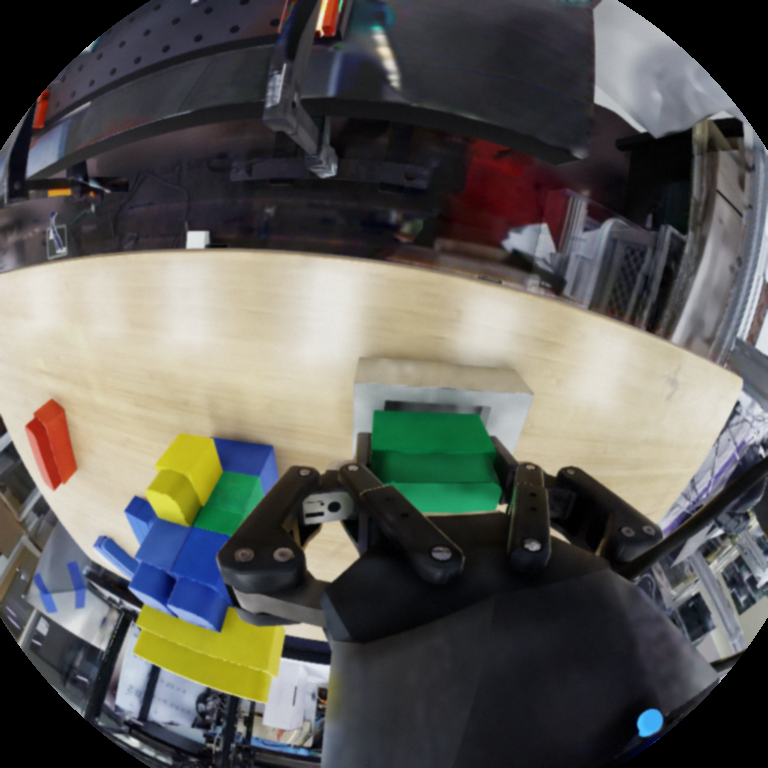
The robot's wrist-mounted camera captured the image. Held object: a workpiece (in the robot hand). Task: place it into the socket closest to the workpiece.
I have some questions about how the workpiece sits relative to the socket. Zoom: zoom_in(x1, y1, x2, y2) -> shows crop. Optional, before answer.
zoom_in(310, 350, 520, 560)
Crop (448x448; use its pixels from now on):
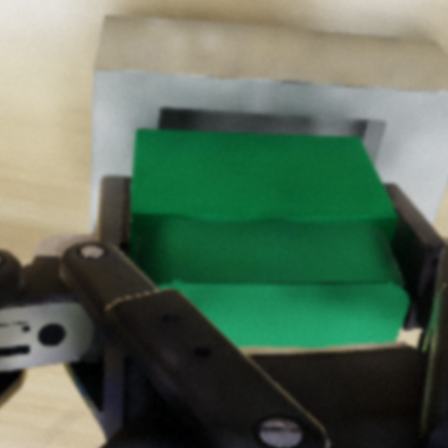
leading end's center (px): (244, 180)
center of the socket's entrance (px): (268, 164)
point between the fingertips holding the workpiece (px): (250, 210)
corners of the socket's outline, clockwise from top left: (159, 106), (387, 120), (360, 212), (151, 203)
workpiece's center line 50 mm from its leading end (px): (267, 304)
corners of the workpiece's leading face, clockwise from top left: (135, 127), (360, 136), (340, 224), (132, 219)
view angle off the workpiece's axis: 34.6°
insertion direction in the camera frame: [0.01, -0.46, 0.89]
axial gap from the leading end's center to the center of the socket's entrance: 7 mm
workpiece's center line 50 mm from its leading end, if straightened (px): (265, 312)
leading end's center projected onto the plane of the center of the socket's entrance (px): (242, 166)
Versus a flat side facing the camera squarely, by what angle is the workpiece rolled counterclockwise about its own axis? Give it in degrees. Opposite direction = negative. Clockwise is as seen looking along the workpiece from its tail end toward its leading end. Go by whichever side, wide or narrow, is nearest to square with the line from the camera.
-15.4
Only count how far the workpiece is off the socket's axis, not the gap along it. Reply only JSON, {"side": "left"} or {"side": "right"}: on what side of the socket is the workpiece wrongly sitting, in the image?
{"side": "left"}
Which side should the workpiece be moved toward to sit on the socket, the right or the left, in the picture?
right
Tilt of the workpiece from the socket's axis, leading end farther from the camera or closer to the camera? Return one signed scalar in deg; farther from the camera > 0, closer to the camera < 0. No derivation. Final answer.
2.9
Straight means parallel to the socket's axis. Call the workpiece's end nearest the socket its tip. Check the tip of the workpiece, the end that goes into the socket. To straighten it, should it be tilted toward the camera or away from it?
Toward the camera
